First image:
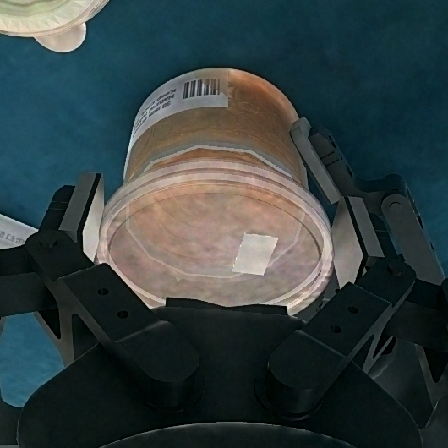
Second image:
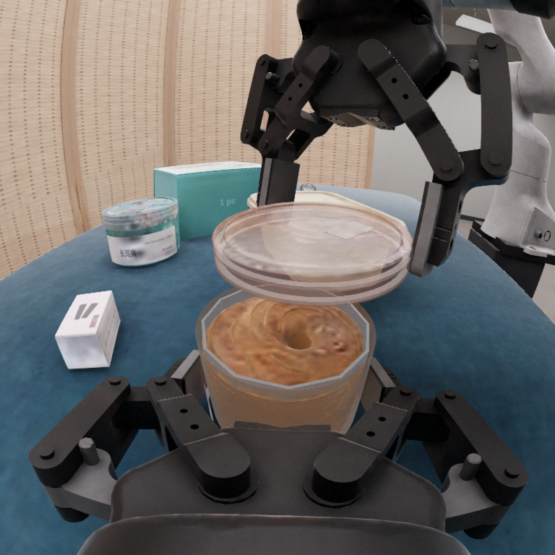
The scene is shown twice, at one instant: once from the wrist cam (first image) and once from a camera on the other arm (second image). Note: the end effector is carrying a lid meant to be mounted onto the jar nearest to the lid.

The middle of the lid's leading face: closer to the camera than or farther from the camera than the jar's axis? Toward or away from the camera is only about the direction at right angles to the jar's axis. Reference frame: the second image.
farther

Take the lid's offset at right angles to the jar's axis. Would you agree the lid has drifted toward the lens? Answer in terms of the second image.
No

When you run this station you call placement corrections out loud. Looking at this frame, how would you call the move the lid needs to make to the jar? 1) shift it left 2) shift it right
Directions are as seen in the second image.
1

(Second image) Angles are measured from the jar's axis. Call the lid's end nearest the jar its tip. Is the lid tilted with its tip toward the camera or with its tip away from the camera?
It's tilted 3° with its tip away from the camera.

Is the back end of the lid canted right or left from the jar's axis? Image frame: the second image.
left

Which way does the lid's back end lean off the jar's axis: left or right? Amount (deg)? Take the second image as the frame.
left, 3°
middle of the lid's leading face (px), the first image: (215, 245)
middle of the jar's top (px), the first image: (214, 219)
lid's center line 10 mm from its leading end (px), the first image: (214, 266)
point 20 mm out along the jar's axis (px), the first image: (213, 252)
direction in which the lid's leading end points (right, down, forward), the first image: [0.00, -0.76, 0.66]
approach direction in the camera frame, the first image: [-0.01, -0.71, 0.70]
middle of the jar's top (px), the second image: (286, 323)
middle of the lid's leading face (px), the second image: (312, 250)
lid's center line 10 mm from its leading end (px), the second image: (313, 229)
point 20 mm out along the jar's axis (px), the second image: (288, 285)
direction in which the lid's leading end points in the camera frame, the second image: [0.03, 0.87, 0.49]
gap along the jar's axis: 31.5 mm
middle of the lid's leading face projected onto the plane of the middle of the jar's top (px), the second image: (307, 309)
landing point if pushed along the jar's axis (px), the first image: (217, 191)

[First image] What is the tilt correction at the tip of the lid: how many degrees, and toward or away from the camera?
4° away from the camera

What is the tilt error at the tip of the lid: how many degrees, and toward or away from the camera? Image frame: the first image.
4° toward the camera

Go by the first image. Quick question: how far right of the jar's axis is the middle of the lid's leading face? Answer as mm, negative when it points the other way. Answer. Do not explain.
0.6
